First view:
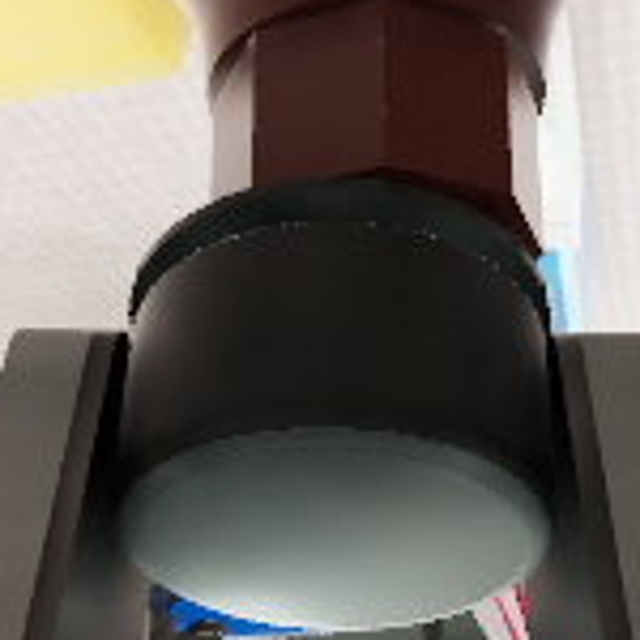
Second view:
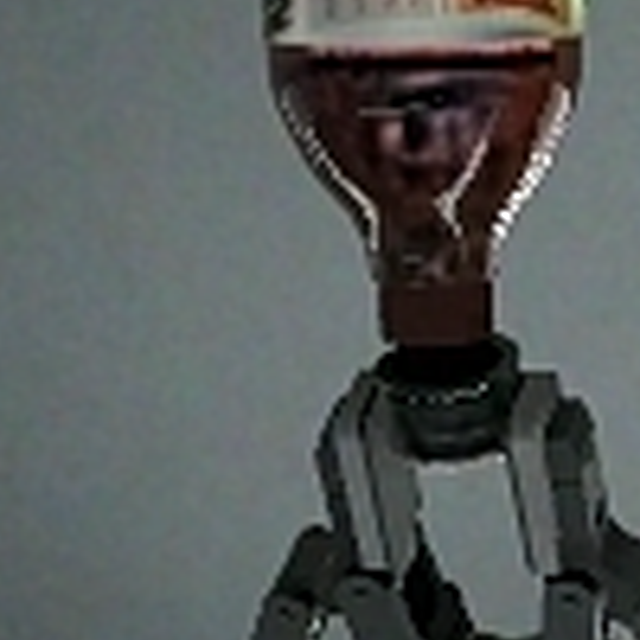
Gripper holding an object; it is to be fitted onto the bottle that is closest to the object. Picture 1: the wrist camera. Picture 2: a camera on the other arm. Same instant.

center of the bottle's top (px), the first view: (377, 254)
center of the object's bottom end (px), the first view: (340, 325)
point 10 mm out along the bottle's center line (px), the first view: (379, 385)
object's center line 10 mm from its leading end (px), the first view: (337, 444)
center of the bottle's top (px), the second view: (436, 335)
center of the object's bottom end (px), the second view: (447, 360)
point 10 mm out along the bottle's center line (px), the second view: (438, 384)
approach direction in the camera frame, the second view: [-0.01, -0.99, -0.17]
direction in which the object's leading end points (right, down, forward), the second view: [-0.07, -0.92, -0.38]
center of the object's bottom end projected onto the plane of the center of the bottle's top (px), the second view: (446, 337)
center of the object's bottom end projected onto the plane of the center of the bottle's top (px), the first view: (340, 265)
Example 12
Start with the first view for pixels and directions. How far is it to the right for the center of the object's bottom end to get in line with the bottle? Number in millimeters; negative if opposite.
2.7
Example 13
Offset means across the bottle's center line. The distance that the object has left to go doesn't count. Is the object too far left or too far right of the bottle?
left
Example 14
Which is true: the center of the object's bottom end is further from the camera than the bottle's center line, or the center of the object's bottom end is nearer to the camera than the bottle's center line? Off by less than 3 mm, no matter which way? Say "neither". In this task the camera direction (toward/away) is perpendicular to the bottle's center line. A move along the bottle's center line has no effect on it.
neither
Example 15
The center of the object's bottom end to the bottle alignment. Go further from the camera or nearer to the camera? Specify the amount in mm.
nearer, 1.7 mm
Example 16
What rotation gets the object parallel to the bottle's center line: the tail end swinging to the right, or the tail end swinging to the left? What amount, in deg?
right, 1.2 degrees
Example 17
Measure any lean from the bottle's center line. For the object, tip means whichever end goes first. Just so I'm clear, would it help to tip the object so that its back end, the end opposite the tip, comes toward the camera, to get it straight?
No
